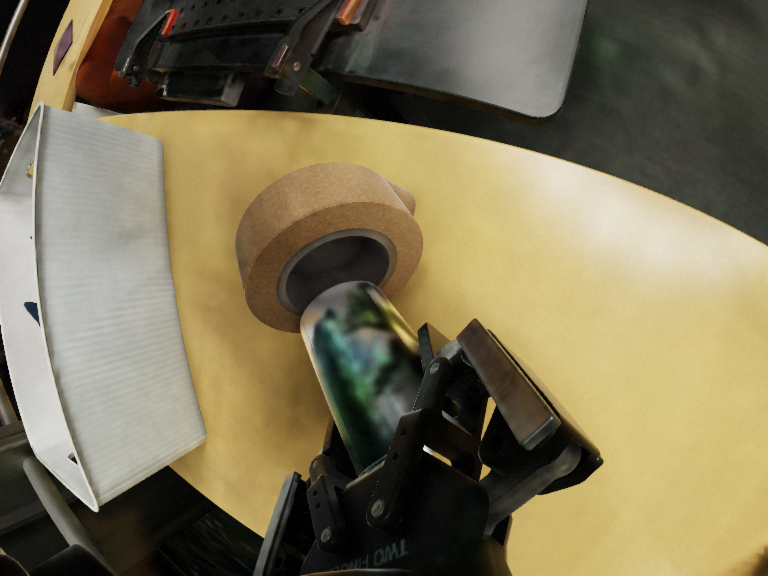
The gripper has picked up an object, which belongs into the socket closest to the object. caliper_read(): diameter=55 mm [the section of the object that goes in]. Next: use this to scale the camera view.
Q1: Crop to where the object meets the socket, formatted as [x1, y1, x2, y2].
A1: [170, 110, 480, 420]
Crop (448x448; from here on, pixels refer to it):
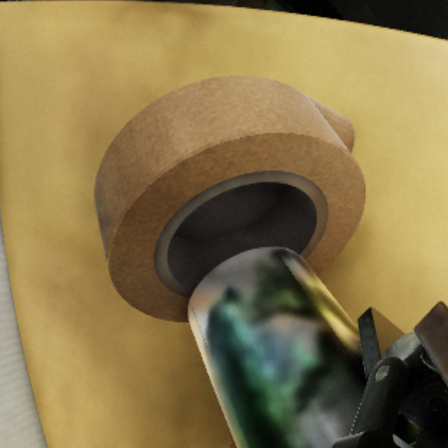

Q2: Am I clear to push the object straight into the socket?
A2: No. Tilt the object's rear end 4° left, pivoting on its leading end. Shift the object 7 mm right and 25 mm towards the camera. Then push it straight in.
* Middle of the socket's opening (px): (244, 242)
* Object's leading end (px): (245, 288)
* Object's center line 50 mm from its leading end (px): (303, 392)
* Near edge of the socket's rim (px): (223, 191)
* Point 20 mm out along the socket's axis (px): (264, 285)
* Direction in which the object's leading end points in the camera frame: [-0.47, -0.70, 0.54]
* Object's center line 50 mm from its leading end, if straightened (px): (294, 397)
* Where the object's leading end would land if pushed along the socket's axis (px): (243, 284)
